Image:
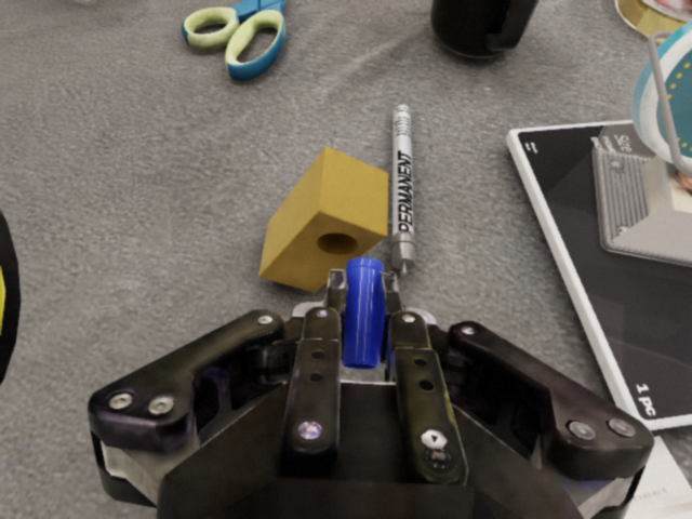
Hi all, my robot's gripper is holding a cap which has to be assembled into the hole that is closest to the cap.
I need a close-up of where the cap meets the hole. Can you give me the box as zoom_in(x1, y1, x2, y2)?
zoom_in(290, 210, 480, 400)
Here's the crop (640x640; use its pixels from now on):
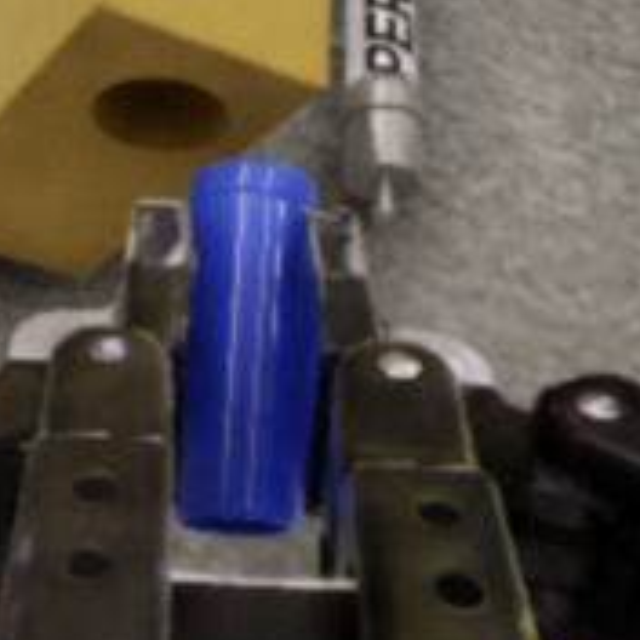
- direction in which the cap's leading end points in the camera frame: [0.06, -0.92, 0.38]
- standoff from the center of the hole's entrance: 9.6 mm
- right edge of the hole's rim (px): (231, 120)
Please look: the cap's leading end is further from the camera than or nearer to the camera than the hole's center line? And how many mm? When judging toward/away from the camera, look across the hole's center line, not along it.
nearer, 0.3 mm
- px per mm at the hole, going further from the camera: 3.8
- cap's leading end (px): (252, 182)
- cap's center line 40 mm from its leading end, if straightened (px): (238, 473)
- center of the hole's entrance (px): (160, 116)
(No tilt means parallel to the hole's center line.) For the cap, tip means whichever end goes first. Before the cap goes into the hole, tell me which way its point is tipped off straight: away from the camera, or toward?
Toward
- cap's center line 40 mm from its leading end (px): (237, 482)
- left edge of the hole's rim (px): (90, 111)
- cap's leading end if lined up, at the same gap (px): (155, 177)
